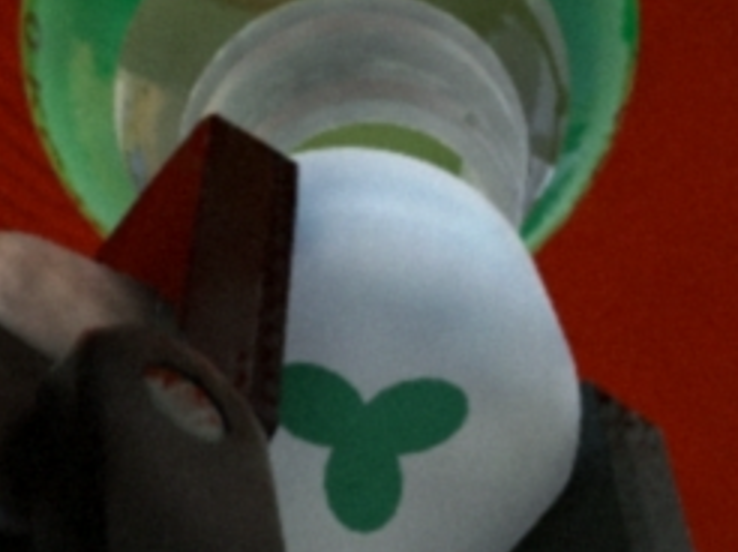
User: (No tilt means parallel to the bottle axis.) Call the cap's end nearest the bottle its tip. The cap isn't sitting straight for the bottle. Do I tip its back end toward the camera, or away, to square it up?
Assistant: Away
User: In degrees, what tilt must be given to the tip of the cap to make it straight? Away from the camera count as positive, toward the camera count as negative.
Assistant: -2°
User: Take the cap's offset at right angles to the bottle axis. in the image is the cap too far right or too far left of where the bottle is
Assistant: too far left
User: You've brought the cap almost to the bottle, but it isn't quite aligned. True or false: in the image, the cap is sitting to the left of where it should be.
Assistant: True
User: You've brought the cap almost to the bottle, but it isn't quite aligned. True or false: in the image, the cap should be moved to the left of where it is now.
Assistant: False
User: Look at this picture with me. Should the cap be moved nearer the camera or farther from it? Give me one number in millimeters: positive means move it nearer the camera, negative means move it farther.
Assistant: -2 mm
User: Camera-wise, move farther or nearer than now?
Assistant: Farther
